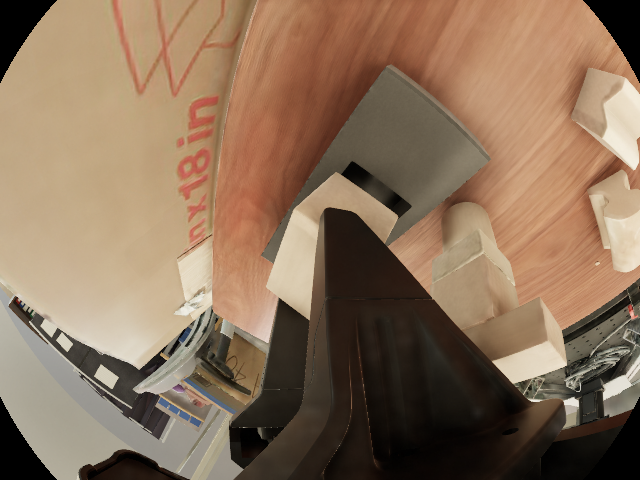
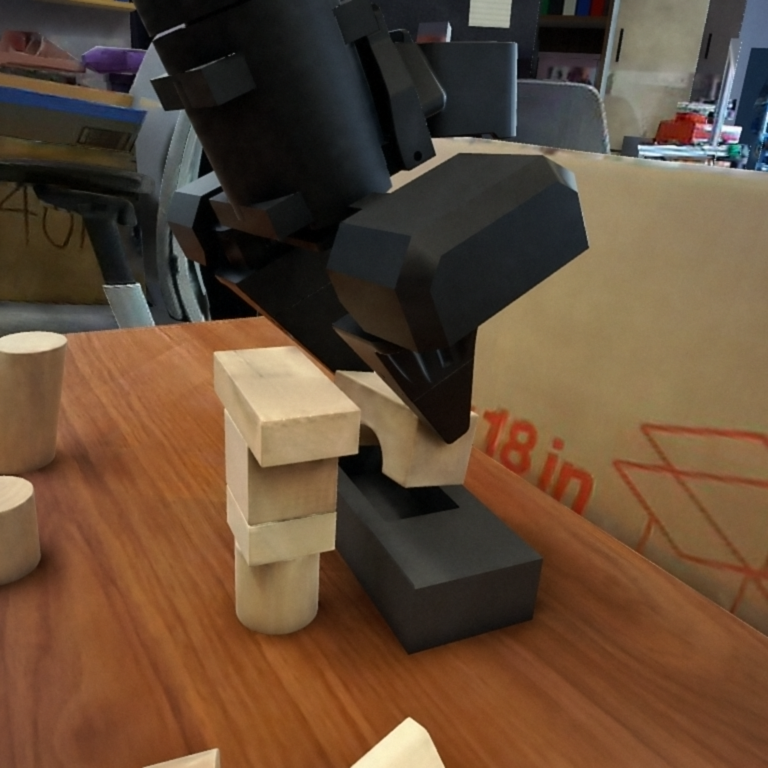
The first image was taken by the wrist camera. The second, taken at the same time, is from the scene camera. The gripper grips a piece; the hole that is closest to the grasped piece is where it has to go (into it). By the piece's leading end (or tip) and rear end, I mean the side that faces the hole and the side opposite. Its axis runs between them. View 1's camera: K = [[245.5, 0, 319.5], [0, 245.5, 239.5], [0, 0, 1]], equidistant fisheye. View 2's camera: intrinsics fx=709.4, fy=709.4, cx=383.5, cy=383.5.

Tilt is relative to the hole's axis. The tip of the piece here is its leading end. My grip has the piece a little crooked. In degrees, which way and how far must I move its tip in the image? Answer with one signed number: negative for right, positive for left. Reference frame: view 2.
-7°
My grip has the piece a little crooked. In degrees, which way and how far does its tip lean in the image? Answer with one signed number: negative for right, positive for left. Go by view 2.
7°
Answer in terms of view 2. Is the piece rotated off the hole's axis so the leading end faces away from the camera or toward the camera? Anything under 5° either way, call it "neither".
toward
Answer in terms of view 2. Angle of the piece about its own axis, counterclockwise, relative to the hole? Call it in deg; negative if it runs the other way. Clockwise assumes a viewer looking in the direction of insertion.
8
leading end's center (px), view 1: x=338, y=237
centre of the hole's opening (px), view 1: x=343, y=226
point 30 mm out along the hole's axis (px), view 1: x=324, y=272
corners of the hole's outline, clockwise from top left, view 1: x=352, y=160, x=412, y=206, x=336, y=271, x=290, y=241
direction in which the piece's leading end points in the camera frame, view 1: [0.50, -0.59, 0.63]
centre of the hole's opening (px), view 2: x=388, y=476
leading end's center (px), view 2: x=390, y=458
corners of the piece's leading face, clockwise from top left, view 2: x=323, y=433, x=378, y=434, x=464, y=485, x=404, y=488
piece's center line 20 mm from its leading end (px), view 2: x=399, y=411
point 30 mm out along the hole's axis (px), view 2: x=393, y=410
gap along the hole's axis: 8.4 mm
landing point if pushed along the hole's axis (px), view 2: x=388, y=476
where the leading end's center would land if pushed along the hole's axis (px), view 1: x=342, y=226
